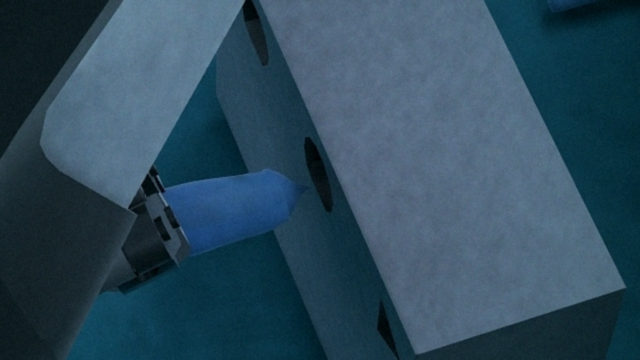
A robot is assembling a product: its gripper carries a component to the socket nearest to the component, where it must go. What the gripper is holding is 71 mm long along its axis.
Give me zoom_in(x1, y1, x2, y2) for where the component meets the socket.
zoom_in(150, 60, 360, 270)
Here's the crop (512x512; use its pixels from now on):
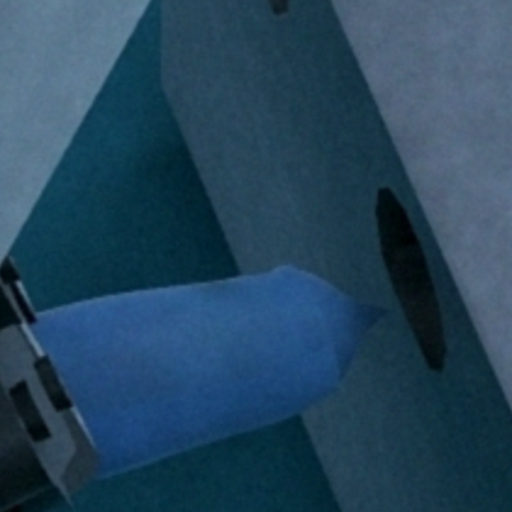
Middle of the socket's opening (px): (410, 281)
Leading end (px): (391, 309)
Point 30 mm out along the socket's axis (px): (116, 370)
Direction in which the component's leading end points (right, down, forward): [0.93, -0.25, 0.25]
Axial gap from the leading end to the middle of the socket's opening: 2.2 mm
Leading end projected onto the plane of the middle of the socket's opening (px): (412, 302)
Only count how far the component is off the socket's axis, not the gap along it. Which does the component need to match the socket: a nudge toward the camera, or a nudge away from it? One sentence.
It needs a nudge toward the camera.
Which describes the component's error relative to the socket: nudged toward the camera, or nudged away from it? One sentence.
It's nudged away from the camera.
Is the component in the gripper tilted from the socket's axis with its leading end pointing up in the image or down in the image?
Down
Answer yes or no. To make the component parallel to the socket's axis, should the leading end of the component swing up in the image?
Yes
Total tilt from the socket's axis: 2.9°
